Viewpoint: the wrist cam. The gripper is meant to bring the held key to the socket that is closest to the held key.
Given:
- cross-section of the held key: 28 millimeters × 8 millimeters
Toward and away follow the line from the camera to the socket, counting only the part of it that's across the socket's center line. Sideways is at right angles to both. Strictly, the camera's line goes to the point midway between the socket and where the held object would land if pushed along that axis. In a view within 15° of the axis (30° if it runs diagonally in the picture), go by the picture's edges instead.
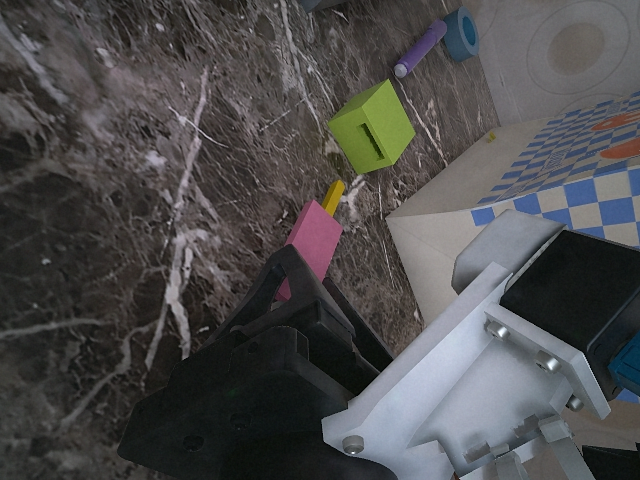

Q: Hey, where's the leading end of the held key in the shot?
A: (339, 182)
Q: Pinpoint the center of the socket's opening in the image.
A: (370, 142)
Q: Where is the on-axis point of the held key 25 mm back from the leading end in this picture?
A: (327, 208)
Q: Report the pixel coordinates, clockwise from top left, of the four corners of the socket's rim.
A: (355, 126), (365, 122), (385, 158), (375, 161)
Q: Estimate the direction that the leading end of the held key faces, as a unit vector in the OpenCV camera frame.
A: [0.32, -0.75, 0.57]
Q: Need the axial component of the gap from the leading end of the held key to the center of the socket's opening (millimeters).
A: 34.7
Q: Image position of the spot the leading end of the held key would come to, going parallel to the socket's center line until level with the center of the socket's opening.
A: (362, 155)
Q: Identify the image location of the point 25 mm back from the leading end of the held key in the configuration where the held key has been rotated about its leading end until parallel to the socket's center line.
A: (320, 205)
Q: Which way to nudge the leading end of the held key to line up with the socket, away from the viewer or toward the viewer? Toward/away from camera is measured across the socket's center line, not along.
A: toward
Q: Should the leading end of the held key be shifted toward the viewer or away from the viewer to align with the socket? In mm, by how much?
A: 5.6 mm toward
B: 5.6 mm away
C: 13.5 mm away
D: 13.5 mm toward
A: D
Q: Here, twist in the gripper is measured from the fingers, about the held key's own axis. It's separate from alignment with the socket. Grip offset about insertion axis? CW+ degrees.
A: -6°
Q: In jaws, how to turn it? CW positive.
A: +6°
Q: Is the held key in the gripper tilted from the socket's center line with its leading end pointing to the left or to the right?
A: left
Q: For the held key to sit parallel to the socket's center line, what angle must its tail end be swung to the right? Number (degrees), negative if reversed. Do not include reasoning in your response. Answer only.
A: -11
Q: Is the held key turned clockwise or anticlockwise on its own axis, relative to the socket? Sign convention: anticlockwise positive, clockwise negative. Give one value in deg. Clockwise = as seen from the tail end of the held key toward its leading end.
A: 6
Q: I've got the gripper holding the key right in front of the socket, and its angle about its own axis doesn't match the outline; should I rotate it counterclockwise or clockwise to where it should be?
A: Rotate it 6° clockwise.
